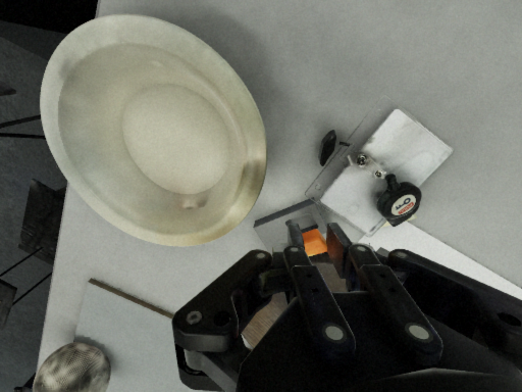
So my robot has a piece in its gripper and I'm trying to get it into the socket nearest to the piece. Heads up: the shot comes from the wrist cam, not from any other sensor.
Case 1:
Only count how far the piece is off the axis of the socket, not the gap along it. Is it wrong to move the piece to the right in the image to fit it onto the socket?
Yes
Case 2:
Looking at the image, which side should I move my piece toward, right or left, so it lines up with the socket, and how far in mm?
Left, 5.2 mm
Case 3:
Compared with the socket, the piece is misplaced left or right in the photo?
Right
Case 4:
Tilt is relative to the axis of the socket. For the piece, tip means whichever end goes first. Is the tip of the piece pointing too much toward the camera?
Yes
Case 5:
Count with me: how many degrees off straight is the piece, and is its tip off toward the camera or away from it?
7 degrees, toward the camera.
